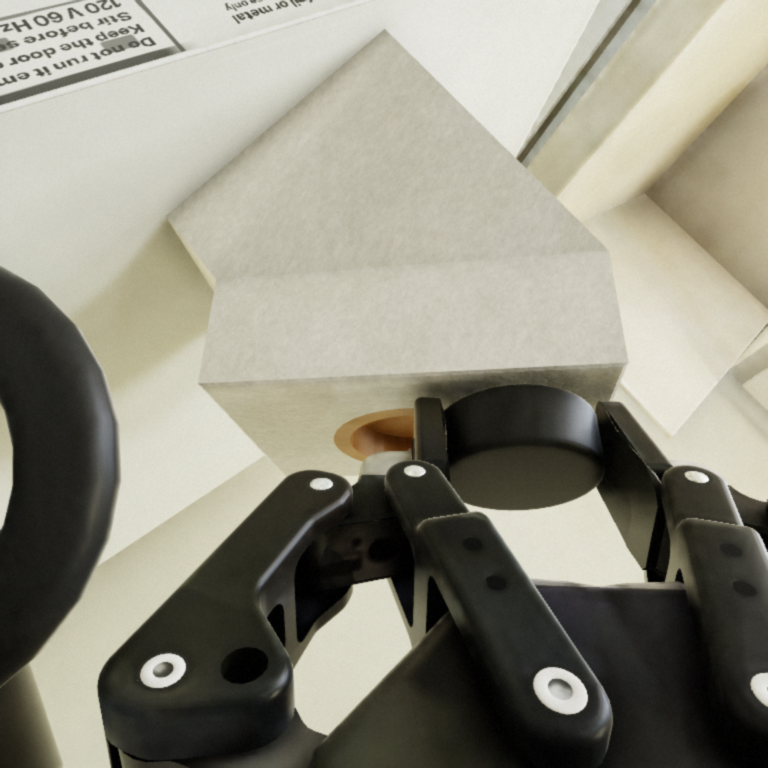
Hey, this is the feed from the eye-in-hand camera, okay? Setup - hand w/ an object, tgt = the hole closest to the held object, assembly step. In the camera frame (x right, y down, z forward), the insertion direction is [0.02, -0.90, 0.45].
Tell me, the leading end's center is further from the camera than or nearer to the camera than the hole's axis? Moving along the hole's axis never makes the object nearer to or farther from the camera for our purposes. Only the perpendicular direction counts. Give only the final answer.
nearer
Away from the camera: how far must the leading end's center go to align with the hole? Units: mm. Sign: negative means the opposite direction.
25.3
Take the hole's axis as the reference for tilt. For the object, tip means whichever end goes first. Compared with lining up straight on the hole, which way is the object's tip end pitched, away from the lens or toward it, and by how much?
Away from the lens, 7°
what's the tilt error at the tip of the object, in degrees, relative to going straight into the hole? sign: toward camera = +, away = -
-7°
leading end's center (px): (514, 423)
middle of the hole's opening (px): (418, 442)
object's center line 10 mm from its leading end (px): (517, 456)
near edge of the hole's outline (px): (412, 415)
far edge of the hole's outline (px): (423, 464)
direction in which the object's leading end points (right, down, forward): [0.04, -0.83, 0.55]
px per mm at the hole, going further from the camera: 1.1
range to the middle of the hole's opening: 19.8 cm
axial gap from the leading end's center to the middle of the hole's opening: 5.0 mm
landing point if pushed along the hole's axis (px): (513, 407)
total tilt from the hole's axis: 7 deg
